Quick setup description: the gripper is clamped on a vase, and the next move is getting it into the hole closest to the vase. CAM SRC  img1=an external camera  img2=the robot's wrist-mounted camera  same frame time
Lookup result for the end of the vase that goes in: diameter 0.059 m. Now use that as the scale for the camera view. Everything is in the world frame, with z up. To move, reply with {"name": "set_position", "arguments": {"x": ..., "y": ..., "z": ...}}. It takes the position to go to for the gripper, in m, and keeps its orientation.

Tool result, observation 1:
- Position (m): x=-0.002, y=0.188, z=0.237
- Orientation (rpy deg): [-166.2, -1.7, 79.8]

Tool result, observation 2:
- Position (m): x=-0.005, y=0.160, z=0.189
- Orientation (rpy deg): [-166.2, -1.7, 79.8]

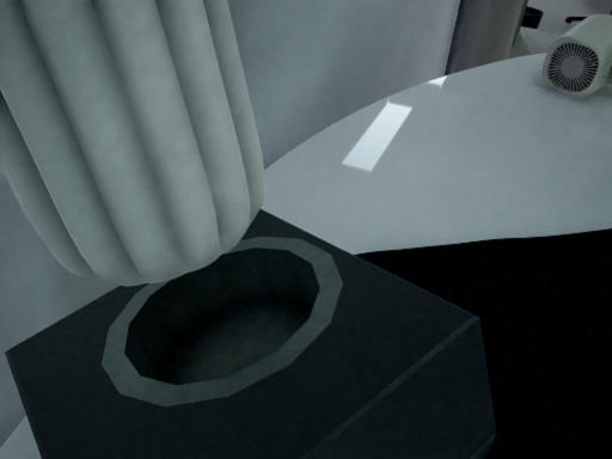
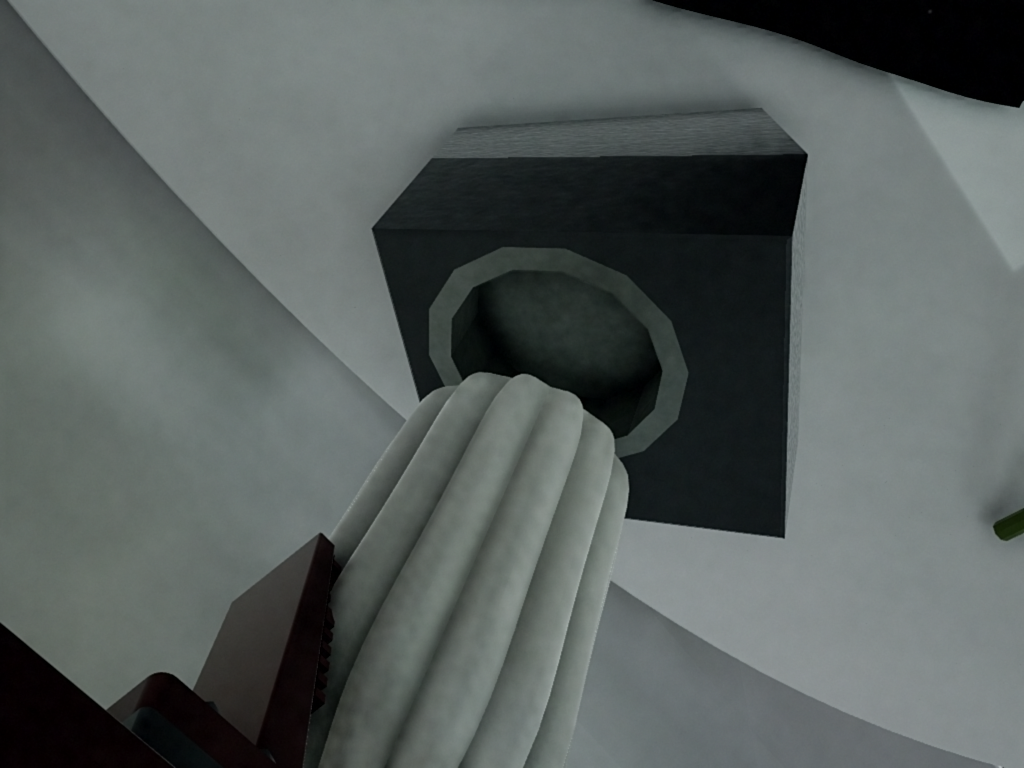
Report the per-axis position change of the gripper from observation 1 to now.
x=-0.003, y=-0.028, z=-0.048
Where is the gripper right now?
x=-0.005, y=0.160, z=0.189
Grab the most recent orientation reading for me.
[-166.2, -1.7, 79.8]
